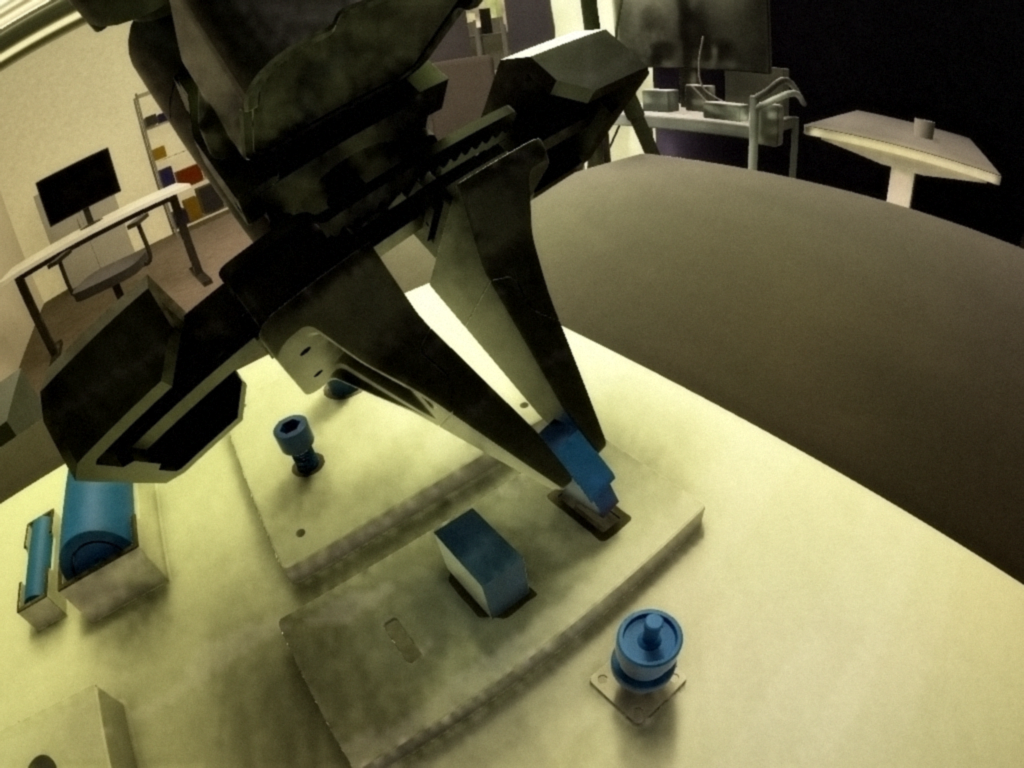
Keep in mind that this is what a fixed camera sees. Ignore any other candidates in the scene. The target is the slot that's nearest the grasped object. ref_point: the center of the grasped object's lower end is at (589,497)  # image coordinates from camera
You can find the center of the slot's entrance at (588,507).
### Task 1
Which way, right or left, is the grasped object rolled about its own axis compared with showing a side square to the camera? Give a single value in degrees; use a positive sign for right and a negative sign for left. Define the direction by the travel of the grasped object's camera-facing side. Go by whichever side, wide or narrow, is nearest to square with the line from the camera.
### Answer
+23
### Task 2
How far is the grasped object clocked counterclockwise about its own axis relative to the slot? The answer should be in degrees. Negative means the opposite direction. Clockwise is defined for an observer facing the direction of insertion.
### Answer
0
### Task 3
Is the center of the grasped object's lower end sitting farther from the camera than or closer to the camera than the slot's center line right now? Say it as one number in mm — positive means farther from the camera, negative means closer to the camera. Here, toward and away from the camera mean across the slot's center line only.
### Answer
+0.6
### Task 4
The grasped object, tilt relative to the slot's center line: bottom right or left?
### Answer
right
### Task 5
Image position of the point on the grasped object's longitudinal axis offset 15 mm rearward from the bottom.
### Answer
(570,463)
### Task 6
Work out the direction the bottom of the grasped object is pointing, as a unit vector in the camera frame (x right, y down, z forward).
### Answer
[0.44, 0.75, 0.50]
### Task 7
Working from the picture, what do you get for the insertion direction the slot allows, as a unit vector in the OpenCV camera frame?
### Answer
[0.11, 0.80, 0.58]
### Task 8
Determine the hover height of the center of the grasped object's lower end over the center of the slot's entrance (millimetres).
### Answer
3.8
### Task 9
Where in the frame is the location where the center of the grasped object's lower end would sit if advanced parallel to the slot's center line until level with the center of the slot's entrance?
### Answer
(589,505)
